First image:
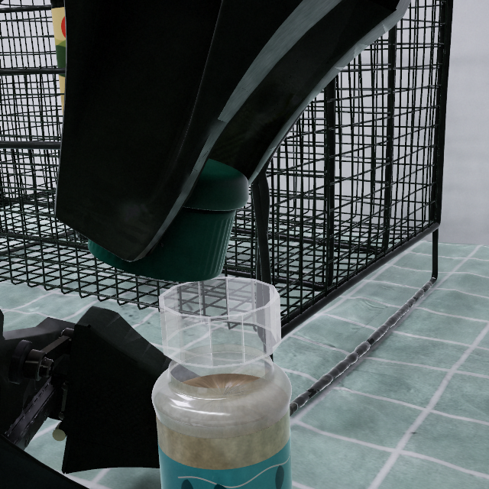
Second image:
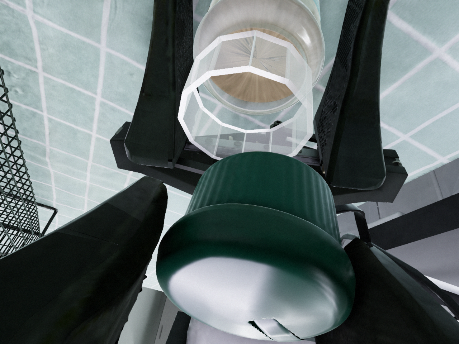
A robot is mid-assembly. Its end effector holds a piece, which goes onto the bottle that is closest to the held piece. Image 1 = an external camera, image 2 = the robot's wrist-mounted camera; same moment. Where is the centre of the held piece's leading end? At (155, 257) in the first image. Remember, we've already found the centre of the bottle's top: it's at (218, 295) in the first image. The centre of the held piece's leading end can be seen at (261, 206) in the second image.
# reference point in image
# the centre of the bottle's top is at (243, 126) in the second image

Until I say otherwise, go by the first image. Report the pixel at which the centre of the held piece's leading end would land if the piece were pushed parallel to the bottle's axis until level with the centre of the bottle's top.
(159, 304)

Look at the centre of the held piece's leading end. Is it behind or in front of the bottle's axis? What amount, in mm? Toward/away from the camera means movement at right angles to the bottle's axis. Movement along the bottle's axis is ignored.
In front, 3.8 mm

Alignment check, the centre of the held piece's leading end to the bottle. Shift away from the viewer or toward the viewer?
Away

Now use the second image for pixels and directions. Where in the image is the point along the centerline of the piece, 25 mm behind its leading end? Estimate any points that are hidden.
(249, 308)

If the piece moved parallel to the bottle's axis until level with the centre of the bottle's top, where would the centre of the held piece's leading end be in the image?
(265, 166)

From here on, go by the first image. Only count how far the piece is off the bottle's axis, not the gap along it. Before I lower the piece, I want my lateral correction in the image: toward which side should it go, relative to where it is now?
The right.

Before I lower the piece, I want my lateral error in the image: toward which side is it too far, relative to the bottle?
The left.

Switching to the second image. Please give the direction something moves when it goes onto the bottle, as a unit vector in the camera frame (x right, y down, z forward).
[0.15, -0.81, 0.57]

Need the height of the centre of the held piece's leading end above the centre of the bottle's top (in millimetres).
12.4 mm

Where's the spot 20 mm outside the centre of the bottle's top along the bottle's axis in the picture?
(230, 201)

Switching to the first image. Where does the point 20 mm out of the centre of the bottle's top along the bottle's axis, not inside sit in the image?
(214, 219)

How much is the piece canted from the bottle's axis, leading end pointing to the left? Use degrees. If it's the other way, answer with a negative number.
15

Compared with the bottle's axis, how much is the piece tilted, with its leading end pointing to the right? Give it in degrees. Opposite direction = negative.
-15

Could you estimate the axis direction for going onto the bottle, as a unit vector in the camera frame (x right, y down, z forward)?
[0.04, 0.96, 0.26]

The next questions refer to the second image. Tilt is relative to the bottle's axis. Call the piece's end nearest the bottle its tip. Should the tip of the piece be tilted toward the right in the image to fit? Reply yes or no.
no
